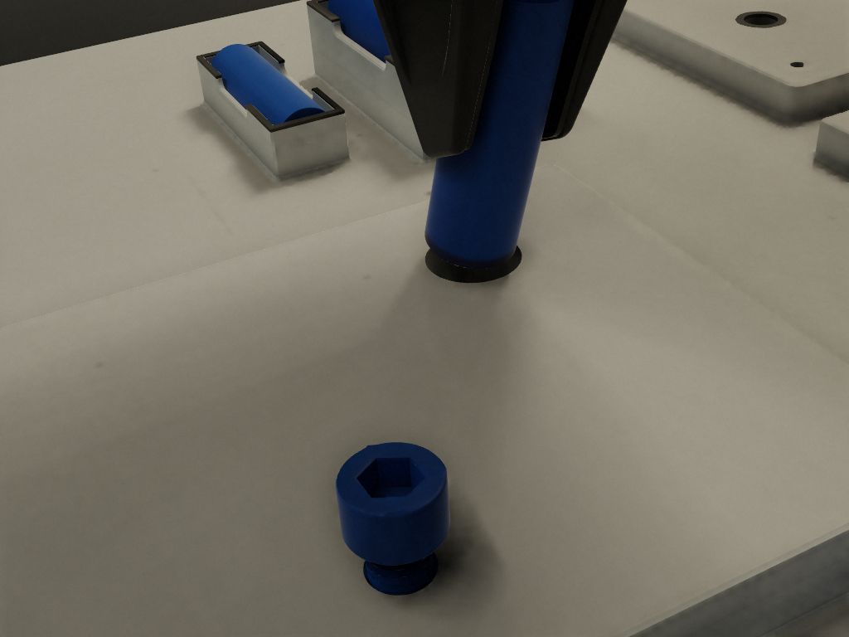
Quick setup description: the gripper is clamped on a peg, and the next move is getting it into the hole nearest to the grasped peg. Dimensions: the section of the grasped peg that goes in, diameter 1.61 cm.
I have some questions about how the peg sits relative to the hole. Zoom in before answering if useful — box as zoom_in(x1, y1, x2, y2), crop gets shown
zoom_in(320, 0, 740, 420)
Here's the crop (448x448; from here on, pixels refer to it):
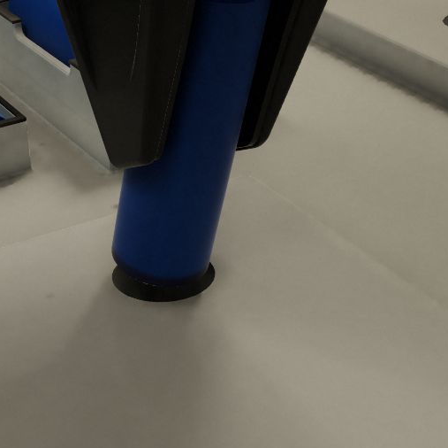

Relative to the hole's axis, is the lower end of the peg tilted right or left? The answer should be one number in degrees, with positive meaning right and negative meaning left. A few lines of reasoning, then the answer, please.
Lower end at x=159, y=257
30 mm back along its center line: x=192, y=98
If it were straight, that would be at x=152, y=82
The difference has a component of 39.0 px right
At about 6.77 px/mm, that's 39.0 / 6.77 = 5.8 mm
Its tail end leans asin(5.8 / 30) = 11° that way, so its lower end points left
=> -11

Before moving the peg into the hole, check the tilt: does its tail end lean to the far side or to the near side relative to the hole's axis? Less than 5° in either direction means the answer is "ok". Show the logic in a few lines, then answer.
If it were straight, the peg would be seen about 60° from end-on
It's seen about 52° from end-on
Its tail end leans 60 - 52 = 8° to the near side, so its lower end points to the far side
=> Near side

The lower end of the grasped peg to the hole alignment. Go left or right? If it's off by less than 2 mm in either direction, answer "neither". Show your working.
Lower end at x=159, y=257, hole at x=163, y=273
Gap along the axis ≈ 3.2 mm
Pushed straight in, it lands at x=160, y=274
Its miss has a component of 2.7 px left
Scale that way ≈ 6.07 px/mm
Offset = 2.7 / 6.07 = 0.4 mm
=> neither

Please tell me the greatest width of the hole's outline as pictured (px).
102 px

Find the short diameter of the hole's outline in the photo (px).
53 px

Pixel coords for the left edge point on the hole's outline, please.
x=112, y=276

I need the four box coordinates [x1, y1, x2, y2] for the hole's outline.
[112, 248, 214, 301]

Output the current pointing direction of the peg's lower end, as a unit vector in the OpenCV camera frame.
[-0.13, 0.72, 0.68]

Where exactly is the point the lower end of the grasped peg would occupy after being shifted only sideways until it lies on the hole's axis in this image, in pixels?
x=162, y=256
